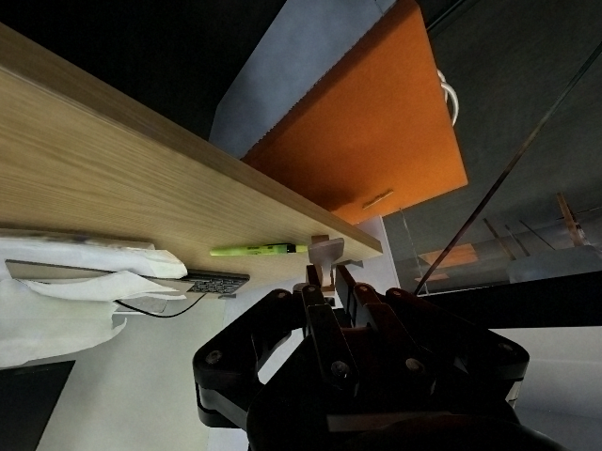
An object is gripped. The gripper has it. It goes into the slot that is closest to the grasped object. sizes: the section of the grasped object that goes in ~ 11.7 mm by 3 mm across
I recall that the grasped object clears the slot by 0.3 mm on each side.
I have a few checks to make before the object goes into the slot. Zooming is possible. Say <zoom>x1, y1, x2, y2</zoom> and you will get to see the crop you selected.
<zoom>260, 240, 360, 340</zoom>
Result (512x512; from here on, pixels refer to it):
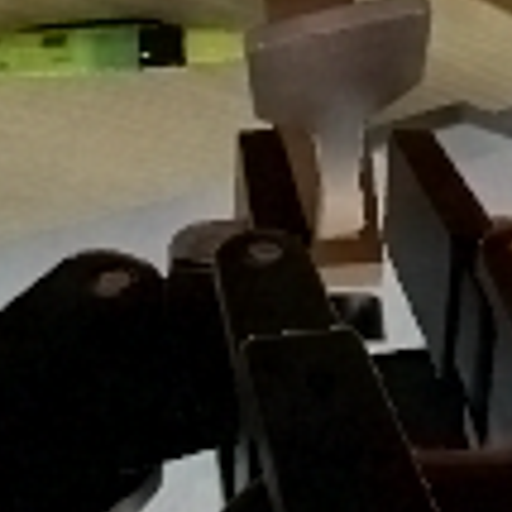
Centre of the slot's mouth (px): x=337, y=231
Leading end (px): x=340, y=227
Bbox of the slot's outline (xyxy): [312, 222, 362, 240]
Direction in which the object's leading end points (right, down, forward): [0.12, 0.43, 0.89]
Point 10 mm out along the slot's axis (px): x=336, y=224
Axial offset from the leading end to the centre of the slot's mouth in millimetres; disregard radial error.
Unclear from nearly end-on: about 3 to 30 mm. A side view would settle it.
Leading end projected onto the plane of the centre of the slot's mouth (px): x=341, y=233
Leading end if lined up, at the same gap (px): x=336, y=225
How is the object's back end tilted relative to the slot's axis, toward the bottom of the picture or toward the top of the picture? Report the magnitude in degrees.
1° down
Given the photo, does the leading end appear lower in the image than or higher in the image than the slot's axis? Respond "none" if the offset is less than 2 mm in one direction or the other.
none
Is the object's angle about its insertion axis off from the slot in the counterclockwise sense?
Yes.
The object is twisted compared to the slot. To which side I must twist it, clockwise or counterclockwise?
Clockwise
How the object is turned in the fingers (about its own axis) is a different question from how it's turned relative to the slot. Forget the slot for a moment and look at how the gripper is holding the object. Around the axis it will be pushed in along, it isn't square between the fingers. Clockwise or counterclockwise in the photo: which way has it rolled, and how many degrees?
counterclockwise, 11 degrees
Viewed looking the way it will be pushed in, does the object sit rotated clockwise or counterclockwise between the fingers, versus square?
counterclockwise
